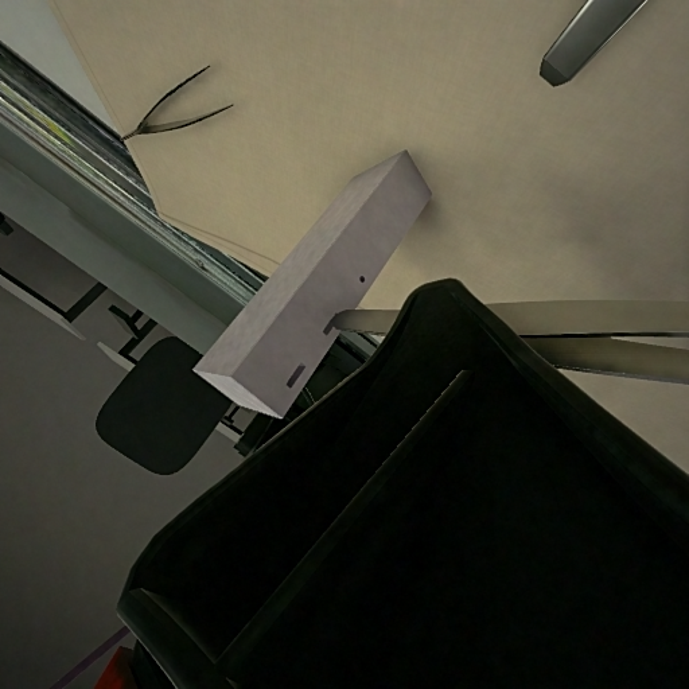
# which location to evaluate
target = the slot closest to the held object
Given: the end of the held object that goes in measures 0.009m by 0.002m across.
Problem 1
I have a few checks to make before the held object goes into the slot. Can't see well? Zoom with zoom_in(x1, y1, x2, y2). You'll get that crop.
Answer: zoom_in(270, 250, 410, 390)
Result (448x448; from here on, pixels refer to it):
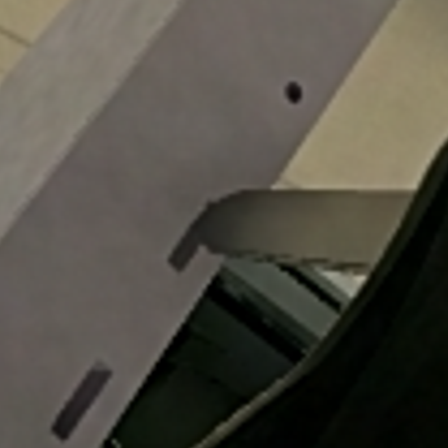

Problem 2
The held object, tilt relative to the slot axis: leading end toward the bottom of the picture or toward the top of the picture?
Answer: up

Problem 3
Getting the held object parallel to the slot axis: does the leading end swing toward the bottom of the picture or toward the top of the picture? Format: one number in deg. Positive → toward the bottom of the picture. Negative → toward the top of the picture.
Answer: +5
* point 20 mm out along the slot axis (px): [311, 229]
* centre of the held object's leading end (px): [204, 219]
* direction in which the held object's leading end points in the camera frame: [-0.60, -0.10, 0.79]
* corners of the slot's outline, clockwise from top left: [209, 197], [223, 213], [180, 276], [165, 260]
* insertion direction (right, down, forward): [-0.62, -0.01, 0.78]
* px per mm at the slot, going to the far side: 7.0
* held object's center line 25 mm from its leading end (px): [359, 231]

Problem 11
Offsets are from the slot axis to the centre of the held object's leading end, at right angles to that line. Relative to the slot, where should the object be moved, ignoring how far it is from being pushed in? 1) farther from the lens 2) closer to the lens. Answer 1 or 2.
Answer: 1
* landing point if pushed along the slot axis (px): [174, 221]
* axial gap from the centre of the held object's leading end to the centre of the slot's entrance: 5.7 mm
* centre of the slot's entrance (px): [194, 236]
